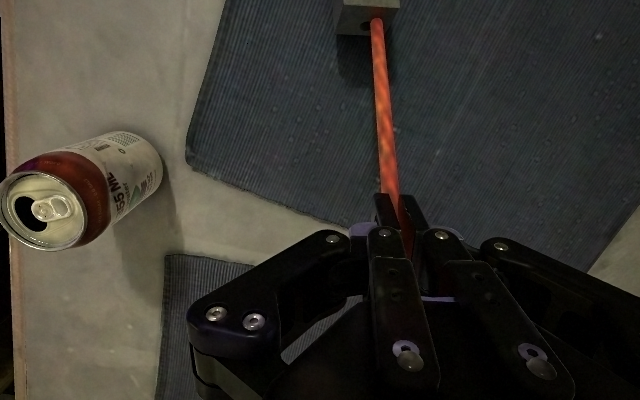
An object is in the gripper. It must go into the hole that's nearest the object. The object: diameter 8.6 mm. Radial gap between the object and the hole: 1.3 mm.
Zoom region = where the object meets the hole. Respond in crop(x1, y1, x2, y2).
crop(340, 0, 440, 100)
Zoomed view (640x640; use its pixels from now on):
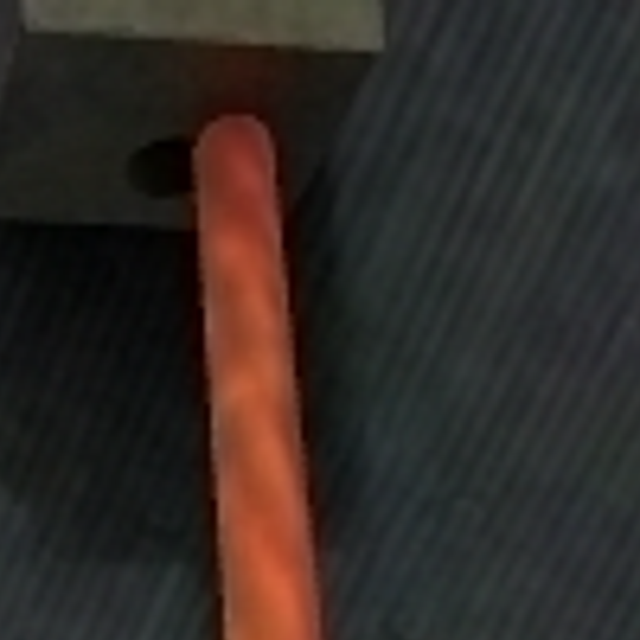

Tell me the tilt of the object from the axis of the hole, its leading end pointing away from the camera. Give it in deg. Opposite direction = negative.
26

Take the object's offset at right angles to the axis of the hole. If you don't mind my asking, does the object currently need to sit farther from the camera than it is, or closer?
farther

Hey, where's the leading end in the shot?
[232, 149]

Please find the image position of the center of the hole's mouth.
[171, 167]

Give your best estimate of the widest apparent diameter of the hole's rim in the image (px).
99 px

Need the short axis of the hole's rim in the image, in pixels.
58 px

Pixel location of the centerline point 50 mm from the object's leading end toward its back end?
[256, 432]

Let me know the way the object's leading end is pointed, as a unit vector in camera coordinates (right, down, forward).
[0.04, -0.83, 0.55]

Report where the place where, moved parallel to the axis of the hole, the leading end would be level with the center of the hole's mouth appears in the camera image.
[230, 117]

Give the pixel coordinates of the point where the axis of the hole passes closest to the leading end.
[173, 198]
